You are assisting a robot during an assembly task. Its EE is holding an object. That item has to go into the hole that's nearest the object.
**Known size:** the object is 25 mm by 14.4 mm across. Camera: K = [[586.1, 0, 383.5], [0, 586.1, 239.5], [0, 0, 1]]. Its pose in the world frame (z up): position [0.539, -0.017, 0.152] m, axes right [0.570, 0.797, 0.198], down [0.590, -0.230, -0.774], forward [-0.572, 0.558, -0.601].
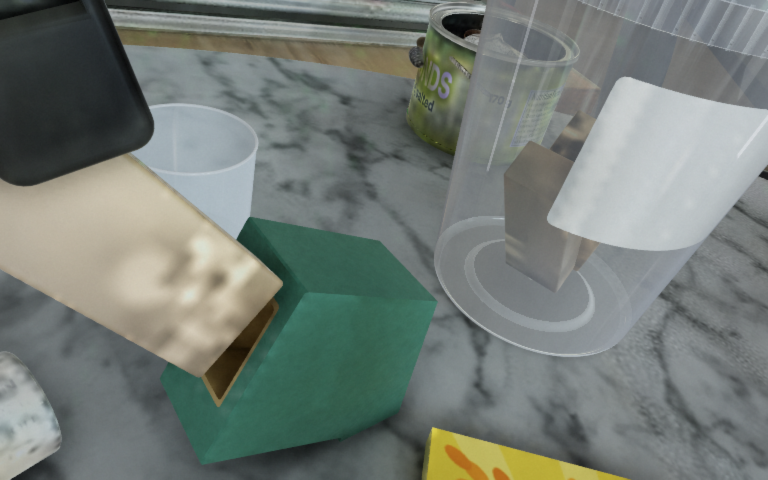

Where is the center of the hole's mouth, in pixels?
(230, 330)
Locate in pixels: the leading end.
(230, 314)
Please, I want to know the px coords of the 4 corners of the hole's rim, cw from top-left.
(240, 260), (275, 309), (219, 401), (190, 349)
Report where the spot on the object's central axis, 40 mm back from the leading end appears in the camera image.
(65, 201)
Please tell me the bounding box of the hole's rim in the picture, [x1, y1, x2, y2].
[190, 260, 275, 401]
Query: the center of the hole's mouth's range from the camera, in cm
14.0 cm
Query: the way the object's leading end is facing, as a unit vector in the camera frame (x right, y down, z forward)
[0.49, 0.55, 0.68]
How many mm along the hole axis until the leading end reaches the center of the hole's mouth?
7.7 mm
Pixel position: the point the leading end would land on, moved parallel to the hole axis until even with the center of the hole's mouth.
(259, 315)
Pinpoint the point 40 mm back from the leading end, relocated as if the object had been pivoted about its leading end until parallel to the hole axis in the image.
(16, 308)
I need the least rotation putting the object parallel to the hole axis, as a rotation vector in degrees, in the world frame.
[23, 5, 11]
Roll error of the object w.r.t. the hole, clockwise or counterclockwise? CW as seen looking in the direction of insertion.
counterclockwise
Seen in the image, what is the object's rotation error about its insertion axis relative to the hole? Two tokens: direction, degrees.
anticlockwise 11
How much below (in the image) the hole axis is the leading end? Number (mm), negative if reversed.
-3.4
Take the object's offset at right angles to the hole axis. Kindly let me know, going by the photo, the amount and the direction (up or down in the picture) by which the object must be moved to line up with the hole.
Down, 3.4 mm
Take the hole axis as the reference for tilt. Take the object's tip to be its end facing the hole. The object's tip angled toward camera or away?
away
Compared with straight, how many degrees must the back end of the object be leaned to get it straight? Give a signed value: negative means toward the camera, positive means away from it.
+6°
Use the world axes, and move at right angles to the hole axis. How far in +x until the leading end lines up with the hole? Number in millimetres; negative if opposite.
-5.5
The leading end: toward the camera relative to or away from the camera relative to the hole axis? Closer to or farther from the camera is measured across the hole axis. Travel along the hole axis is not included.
toward
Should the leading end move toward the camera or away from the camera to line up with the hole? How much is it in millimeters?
away, 10.3 mm
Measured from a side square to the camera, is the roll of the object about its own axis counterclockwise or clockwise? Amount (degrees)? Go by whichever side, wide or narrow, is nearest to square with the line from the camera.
clockwise, 9°
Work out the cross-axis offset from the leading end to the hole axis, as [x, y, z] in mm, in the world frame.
[-5.5, -4.0, -8.5]
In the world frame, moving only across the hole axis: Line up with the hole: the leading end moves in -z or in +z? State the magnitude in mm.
-z, 8.5 mm
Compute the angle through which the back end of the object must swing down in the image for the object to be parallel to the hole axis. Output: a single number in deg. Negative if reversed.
26
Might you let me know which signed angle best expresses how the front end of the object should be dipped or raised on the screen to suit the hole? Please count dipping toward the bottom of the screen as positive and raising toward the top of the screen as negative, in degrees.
-26°
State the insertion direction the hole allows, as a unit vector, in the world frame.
[0.00, 0.91, -0.42]
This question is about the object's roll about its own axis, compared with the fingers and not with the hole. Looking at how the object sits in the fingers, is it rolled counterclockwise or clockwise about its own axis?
counterclockwise
